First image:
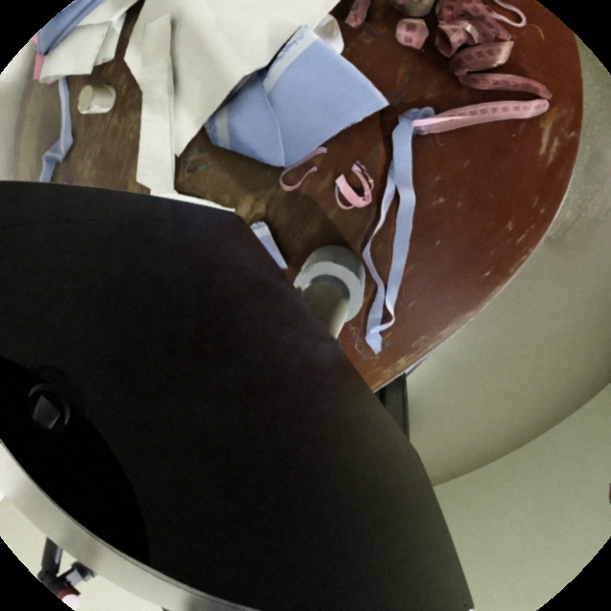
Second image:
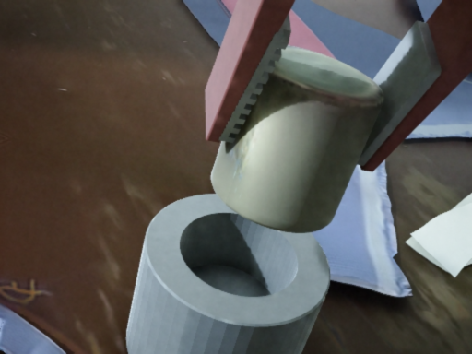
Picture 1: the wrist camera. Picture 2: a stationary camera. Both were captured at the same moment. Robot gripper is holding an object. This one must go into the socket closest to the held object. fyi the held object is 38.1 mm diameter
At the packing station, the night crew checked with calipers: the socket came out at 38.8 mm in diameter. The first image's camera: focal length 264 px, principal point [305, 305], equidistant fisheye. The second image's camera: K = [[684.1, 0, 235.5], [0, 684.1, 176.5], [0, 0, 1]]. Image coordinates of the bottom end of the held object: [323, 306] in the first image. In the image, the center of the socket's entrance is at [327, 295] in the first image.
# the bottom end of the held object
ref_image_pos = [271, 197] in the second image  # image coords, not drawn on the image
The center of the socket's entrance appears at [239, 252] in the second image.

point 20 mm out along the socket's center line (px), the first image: [323, 307]
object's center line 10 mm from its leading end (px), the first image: [319, 312]
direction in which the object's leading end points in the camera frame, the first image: [0.36, -0.48, 0.80]
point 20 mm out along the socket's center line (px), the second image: [254, 203]
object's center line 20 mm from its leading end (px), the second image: [293, 138]
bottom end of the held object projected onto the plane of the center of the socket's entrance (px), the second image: [250, 260]
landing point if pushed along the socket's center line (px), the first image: [328, 290]

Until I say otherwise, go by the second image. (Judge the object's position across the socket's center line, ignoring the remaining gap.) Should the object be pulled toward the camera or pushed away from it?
pushed

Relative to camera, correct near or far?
Far

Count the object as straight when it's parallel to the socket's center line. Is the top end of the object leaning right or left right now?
Right

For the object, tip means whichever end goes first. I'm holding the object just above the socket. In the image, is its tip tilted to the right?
No

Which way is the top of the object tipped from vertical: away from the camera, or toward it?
away

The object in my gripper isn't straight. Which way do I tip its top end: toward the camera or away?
Toward the camera.
